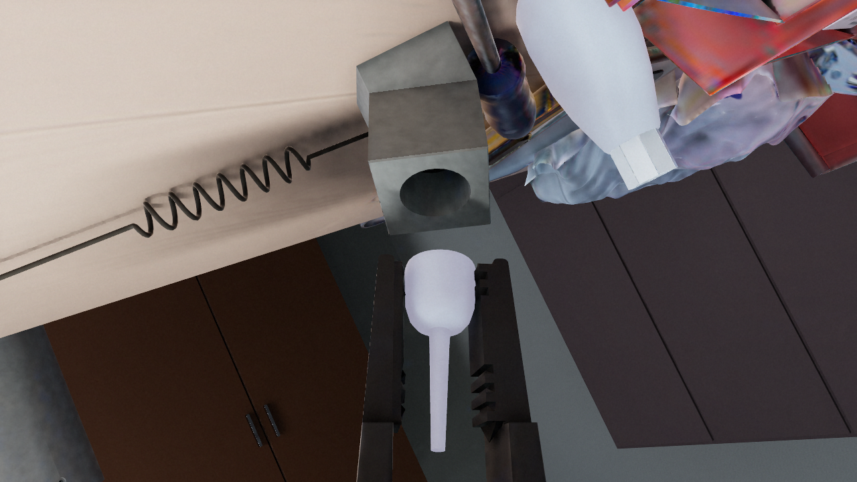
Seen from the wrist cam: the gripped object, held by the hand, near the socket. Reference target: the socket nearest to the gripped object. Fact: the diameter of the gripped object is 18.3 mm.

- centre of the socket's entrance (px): (435, 193)
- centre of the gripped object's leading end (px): (440, 268)
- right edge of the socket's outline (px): (471, 190)
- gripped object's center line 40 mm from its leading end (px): (438, 426)
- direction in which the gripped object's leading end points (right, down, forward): [0.02, -0.82, 0.57]
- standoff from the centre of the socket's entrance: 18 mm
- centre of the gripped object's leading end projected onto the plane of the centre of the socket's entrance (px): (436, 213)

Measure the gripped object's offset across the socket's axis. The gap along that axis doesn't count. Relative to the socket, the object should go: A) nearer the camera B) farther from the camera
A

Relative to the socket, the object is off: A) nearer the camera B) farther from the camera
B

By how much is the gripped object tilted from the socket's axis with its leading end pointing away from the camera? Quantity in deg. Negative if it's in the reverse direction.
-1.8

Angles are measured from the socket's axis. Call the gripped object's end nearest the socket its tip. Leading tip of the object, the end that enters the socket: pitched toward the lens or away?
Toward the lens

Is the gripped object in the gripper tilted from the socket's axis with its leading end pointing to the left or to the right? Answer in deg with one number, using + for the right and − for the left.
4.5

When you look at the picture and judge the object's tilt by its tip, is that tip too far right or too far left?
The tip is too far right.
